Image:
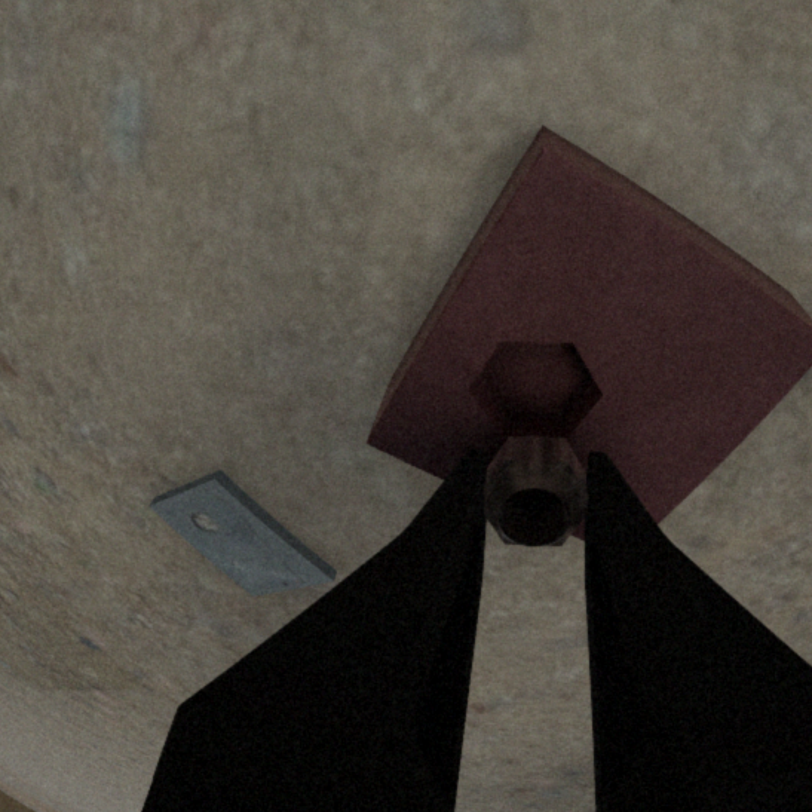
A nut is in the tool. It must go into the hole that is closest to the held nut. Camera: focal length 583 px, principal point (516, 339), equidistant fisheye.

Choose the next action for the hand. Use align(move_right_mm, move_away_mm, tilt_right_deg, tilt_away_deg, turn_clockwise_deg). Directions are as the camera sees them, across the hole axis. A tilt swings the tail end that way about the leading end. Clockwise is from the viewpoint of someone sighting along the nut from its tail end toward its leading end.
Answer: align(-0.1, -14.9, 0, 12, 0)
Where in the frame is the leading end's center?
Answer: (535, 475)
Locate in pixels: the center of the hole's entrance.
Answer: (535, 392)
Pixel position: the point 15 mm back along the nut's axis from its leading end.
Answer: (534, 517)
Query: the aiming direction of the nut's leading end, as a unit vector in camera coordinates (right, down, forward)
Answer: [0.04, -0.29, 0.96]
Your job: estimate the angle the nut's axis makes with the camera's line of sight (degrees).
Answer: 30.4°
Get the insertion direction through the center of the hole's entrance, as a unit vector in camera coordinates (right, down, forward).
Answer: [0.03, -0.49, 0.87]
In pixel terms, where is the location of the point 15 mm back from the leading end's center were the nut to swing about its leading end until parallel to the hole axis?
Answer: (534, 530)
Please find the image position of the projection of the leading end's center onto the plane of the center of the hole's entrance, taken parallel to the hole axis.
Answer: (535, 449)
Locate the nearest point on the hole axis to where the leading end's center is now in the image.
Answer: (535, 417)
